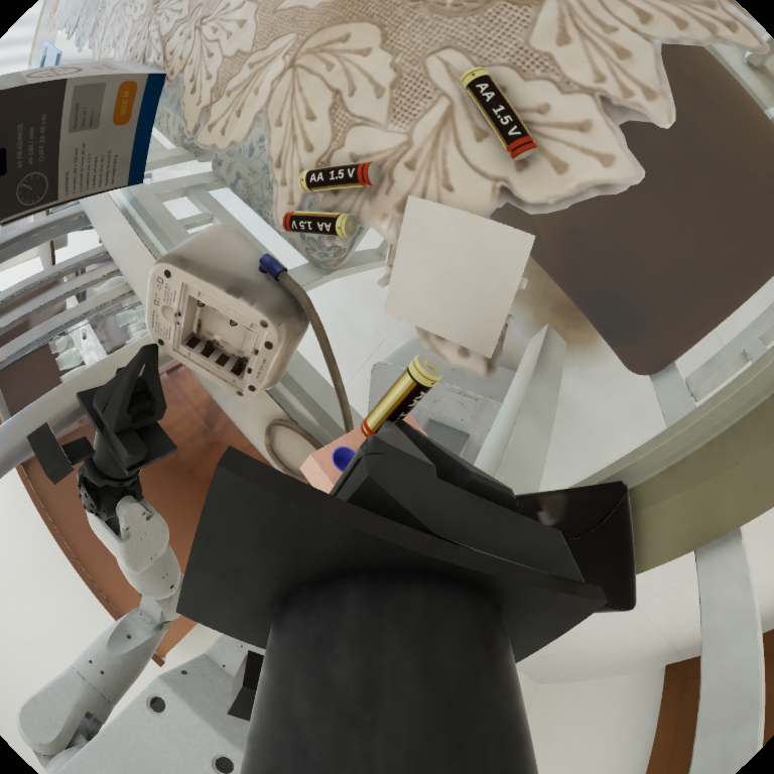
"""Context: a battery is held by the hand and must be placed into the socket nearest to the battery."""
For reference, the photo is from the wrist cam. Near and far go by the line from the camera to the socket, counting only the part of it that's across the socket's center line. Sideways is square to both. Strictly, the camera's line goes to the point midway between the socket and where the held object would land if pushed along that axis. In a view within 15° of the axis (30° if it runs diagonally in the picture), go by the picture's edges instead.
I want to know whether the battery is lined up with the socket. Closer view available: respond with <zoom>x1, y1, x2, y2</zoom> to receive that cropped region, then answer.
<zoom>280, 350, 430, 500</zoom>
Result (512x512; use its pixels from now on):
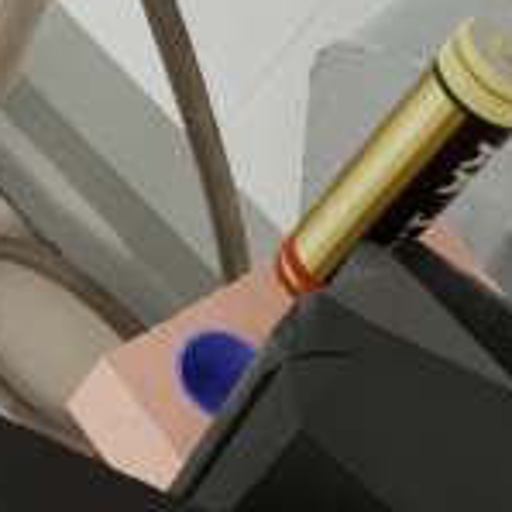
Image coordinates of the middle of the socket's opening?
[224, 374]
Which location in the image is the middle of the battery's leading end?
[313, 280]
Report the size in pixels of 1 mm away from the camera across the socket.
4.9
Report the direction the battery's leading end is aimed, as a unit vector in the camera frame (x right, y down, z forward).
[-0.53, 0.65, 0.55]
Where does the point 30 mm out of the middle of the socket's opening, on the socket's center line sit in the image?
[307, 285]
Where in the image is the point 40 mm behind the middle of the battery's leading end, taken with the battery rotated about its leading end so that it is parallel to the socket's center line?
[461, 121]
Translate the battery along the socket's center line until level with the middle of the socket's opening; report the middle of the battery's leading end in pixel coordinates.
[230, 369]
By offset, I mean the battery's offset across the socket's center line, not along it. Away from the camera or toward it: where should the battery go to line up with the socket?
Toward it
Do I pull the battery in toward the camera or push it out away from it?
Pull it in toward the camera, 2 mm.
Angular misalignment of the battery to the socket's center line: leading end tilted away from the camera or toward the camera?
Toward
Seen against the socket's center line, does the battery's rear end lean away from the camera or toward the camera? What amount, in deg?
Away, 7 degrees
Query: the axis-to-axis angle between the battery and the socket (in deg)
7 degrees
